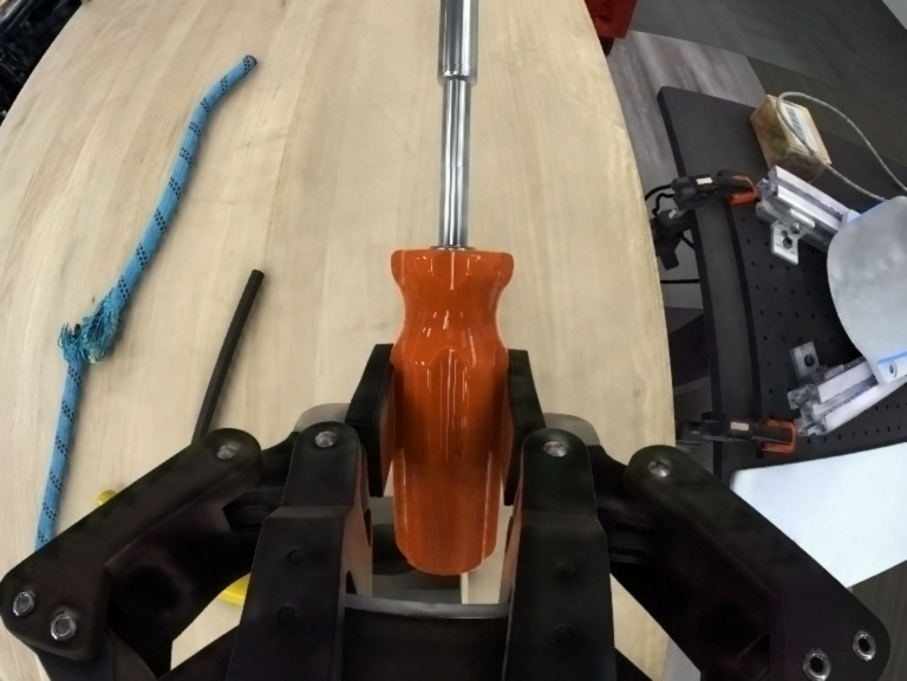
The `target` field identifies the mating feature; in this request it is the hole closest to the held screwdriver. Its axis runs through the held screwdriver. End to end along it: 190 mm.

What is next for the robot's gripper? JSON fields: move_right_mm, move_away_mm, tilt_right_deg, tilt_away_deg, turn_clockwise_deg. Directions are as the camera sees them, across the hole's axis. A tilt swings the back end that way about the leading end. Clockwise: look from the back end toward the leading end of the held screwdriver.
{"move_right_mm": -18.1, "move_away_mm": 13.5, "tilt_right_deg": -4, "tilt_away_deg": 2, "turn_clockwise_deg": 0}

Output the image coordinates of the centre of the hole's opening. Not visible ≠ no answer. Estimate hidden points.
(387, 547)

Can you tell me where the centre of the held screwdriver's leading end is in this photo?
(445, 550)

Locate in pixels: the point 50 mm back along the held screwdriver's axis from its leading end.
(449, 393)

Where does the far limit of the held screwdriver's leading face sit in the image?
(440, 525)

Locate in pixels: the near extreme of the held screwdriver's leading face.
(452, 579)

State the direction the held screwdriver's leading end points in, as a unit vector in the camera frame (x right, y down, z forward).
[-0.02, 0.98, 0.19]

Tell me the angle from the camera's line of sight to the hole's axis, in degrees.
54°

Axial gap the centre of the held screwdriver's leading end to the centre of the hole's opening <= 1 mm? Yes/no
no

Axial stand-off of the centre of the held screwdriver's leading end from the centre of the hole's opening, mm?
6.6 mm

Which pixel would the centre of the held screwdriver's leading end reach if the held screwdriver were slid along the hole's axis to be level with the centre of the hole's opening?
(447, 566)

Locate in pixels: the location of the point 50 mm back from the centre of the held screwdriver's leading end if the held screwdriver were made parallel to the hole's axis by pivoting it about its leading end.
(434, 392)
